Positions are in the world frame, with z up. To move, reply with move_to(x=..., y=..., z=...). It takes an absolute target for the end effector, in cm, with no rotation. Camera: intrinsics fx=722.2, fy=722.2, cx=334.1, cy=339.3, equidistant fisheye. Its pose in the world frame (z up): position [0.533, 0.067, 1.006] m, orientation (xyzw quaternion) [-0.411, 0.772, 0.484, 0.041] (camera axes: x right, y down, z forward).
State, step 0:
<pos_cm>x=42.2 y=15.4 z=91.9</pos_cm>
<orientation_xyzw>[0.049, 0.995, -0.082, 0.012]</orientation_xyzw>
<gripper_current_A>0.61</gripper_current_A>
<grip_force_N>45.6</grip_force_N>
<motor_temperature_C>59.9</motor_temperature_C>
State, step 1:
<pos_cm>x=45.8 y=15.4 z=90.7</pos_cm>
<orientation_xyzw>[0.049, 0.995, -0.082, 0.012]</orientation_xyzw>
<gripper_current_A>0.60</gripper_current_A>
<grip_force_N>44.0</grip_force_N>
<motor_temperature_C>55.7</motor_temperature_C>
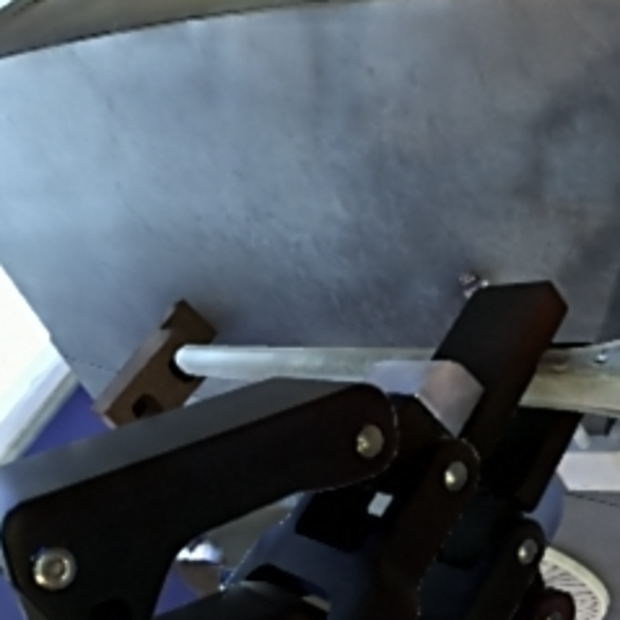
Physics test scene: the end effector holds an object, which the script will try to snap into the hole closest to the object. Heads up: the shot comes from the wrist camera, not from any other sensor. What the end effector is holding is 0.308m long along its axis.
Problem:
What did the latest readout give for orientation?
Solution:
[0.049, 0.995, -0.082, 0.012]

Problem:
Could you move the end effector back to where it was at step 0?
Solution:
move_to(x=42.2, y=15.4, z=91.9)
